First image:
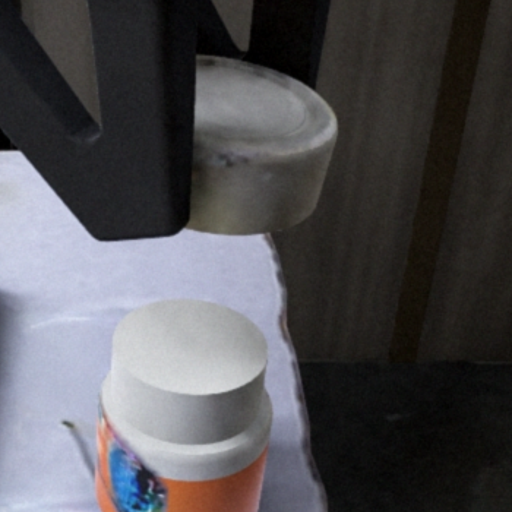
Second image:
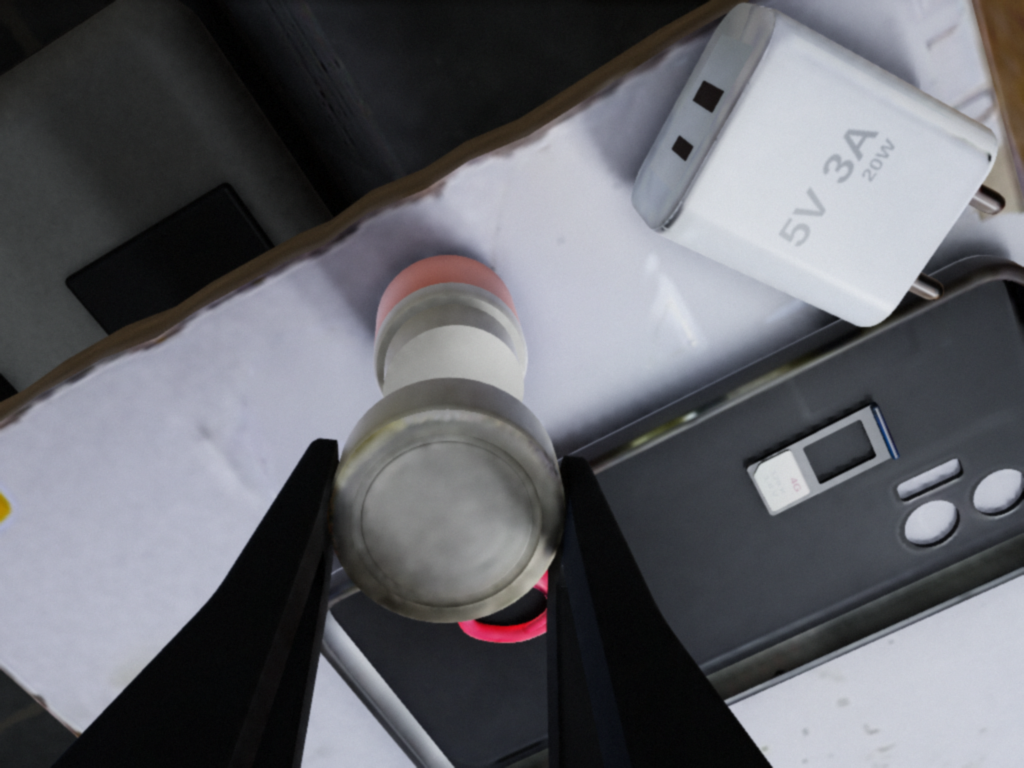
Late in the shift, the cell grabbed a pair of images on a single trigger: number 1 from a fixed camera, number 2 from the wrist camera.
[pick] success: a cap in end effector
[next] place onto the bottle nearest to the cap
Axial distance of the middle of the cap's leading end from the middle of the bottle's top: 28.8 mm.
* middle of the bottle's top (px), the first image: (189, 344)
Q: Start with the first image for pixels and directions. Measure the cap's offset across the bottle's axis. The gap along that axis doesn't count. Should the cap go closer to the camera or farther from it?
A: Closer
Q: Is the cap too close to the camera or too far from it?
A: Too far
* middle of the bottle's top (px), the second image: (454, 392)
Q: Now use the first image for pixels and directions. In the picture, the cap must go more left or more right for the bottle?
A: More left
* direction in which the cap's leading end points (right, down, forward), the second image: [-0.04, -0.35, 0.94]
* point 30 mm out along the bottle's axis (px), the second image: (462, 487)
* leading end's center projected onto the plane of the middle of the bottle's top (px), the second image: (443, 391)
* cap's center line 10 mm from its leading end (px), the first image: (217, 114)
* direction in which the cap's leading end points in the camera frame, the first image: [-0.09, 0.83, 0.55]
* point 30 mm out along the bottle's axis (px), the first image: (198, 175)
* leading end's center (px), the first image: (205, 177)
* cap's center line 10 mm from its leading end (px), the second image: (446, 516)
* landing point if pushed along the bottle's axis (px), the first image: (195, 337)
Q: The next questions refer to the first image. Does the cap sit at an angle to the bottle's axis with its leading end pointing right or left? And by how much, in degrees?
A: left, 6.5°
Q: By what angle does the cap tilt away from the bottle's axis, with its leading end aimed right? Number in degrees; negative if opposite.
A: -6.5
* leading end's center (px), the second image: (448, 482)
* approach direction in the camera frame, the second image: [-0.09, -0.44, 0.89]
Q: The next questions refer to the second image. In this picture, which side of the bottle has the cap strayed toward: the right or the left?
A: It has strayed toward the left.
